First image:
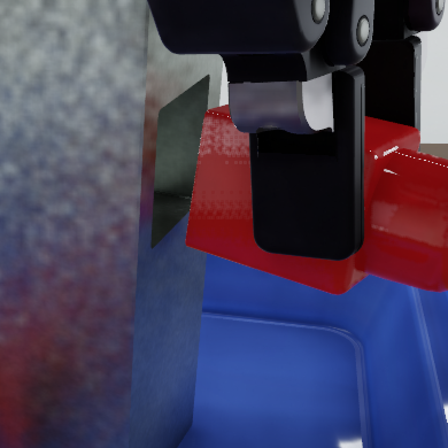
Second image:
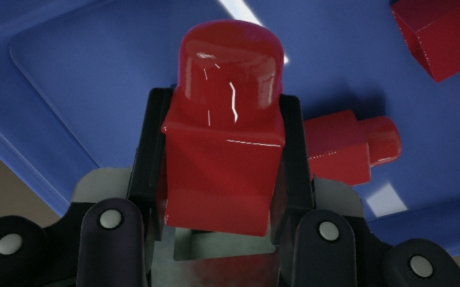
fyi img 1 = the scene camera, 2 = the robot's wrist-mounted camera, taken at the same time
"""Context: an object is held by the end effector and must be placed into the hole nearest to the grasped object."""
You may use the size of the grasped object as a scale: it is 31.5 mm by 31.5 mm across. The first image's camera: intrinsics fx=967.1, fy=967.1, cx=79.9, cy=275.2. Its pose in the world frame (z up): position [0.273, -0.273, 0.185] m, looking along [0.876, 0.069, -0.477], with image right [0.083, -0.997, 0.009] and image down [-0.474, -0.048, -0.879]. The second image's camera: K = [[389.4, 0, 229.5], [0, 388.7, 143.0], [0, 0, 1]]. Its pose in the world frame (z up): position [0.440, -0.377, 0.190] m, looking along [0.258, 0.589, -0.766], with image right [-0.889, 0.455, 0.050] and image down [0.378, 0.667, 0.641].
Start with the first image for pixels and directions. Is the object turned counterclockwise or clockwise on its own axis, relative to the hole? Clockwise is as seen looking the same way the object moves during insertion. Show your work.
Across its leading end, its midline runs from (216, 231) to (238, 100)
Matched to the hole, that would run from (220, 229) to (234, 102)
So it's rolled about 7° clockwise
So: Clockwise
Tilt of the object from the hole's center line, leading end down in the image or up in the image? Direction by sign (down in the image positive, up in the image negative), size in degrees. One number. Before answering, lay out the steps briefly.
Leading end at (226, 167)
30 mm back along its center line: (350, 201)
If it were straight, that would be at (357, 191)
The difference has a component of 11.1 px down in the image
At about 4.64 px/mm, that's 11.1 / 4.64 = 2.4 mm
Its tail end leans asin(2.4 / 30) = 5° that way, so its leading end points up in the image
So: -5
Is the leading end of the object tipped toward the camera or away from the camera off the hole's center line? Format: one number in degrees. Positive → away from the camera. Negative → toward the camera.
9
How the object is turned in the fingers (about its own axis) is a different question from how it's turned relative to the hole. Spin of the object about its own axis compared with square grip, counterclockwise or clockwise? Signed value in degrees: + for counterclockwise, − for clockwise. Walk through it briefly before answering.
Across its leading end, its midline runs from (216, 231) to (238, 100)
Square in the fingers, that would run from (219, 229) to (235, 101)
So it's rolled about 5° clockwise
So: -5
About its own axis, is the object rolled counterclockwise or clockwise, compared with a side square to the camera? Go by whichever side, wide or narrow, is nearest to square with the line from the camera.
Counterclockwise
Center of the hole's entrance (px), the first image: (181, 159)
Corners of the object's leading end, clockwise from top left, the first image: (204, 109), (268, 92), (246, 217), (183, 247)
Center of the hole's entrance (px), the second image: (223, 216)
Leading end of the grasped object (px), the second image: (220, 194)
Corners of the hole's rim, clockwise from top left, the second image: (179, 186), (265, 178), (276, 252), (172, 261)
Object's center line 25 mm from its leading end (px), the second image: (225, 136)
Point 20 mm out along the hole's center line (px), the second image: (216, 176)
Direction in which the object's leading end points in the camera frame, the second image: [-0.07, 0.78, 0.63]
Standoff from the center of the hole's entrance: 11.4 mm
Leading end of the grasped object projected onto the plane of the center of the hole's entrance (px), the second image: (224, 216)
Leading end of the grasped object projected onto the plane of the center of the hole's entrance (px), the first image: (180, 159)
